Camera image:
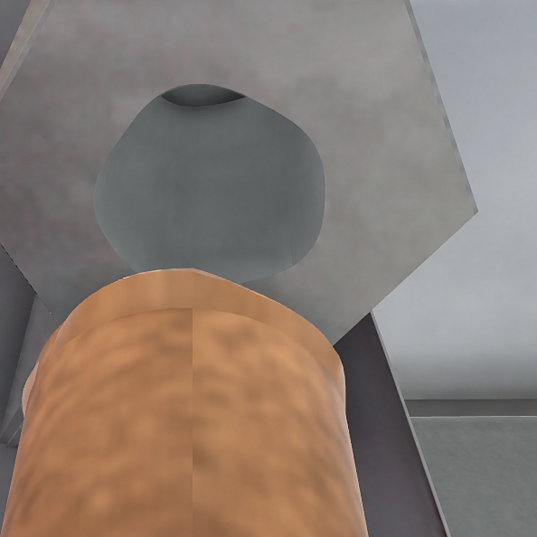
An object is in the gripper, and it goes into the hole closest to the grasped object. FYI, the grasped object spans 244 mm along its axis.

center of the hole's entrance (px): (210, 197)
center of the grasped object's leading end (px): (183, 389)
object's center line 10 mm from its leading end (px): (181, 523)
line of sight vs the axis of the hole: 31.1 degrees
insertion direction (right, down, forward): [0.10, -0.65, 0.75]
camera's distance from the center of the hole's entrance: 7.9 cm
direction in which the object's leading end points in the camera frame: [0.08, -0.65, 0.76]
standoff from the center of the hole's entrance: 29.1 mm

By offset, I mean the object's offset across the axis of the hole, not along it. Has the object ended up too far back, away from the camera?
No

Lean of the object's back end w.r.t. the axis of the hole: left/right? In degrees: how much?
1.2 degrees right
